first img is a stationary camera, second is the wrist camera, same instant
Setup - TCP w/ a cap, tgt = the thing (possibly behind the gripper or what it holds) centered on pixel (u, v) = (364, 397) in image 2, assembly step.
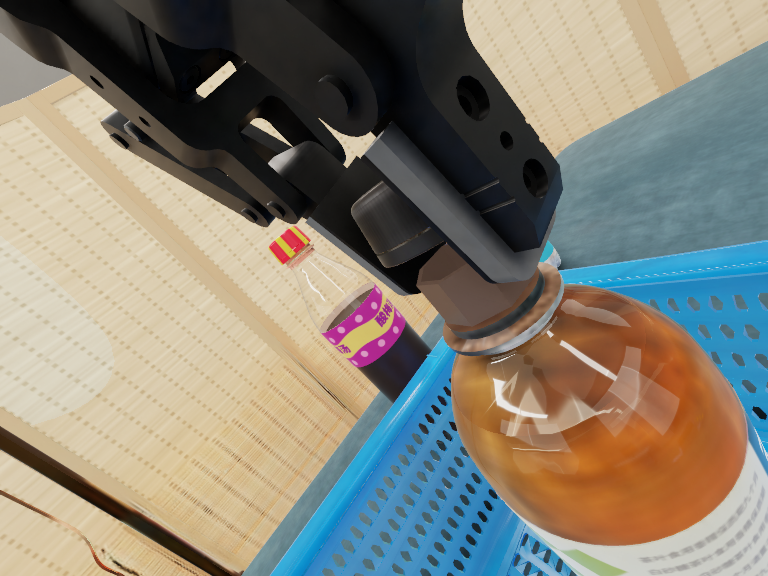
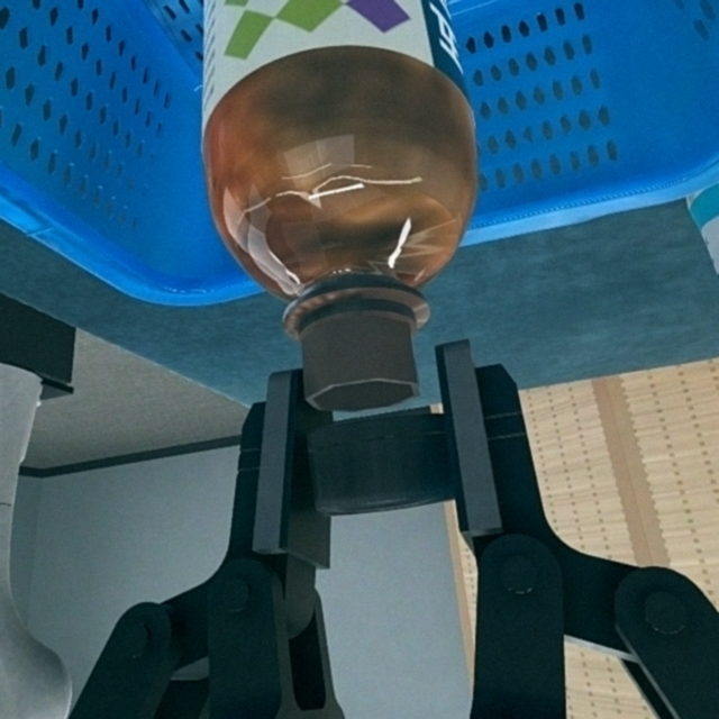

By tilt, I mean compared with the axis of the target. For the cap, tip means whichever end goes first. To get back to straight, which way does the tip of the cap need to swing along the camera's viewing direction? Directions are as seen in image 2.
Away from the camera

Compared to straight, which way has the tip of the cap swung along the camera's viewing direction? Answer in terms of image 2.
Toward the camera

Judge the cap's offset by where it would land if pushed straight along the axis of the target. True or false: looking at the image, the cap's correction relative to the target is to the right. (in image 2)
False
